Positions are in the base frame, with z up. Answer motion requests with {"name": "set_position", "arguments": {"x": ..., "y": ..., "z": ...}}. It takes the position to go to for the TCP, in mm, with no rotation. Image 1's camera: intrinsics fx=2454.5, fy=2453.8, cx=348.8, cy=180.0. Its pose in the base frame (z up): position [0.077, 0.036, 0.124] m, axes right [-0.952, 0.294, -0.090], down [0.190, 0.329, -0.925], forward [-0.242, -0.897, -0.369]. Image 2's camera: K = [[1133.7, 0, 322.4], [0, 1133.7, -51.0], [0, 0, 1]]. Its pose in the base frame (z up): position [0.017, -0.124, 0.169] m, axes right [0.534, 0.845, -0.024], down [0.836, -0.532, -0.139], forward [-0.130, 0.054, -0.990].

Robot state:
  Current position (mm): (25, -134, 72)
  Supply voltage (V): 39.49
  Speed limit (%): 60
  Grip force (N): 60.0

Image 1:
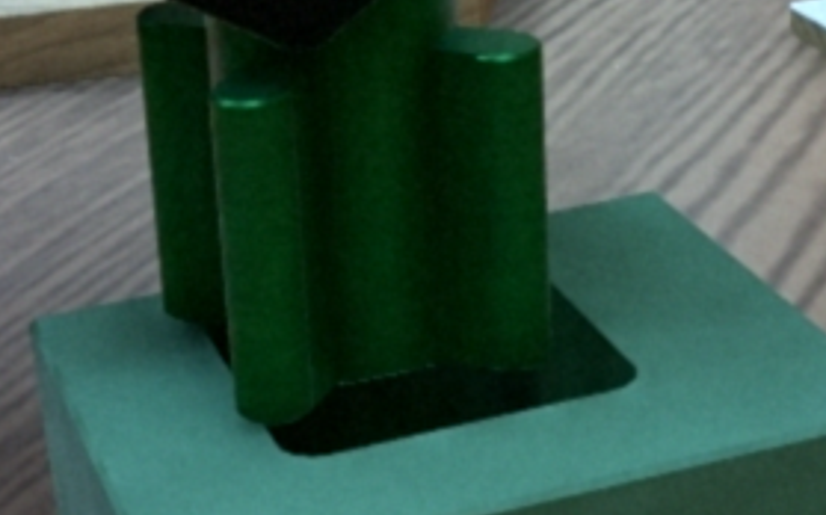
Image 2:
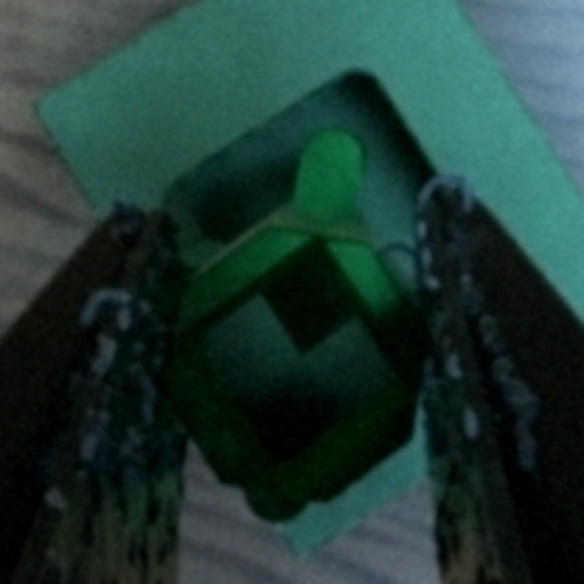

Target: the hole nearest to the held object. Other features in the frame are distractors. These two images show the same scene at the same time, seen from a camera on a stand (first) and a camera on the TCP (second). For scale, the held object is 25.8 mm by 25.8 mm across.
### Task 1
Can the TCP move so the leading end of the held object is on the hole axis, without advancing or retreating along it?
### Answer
{"name": "set_position", "arguments": {"x": 21, "y": -130, "z": 72}}
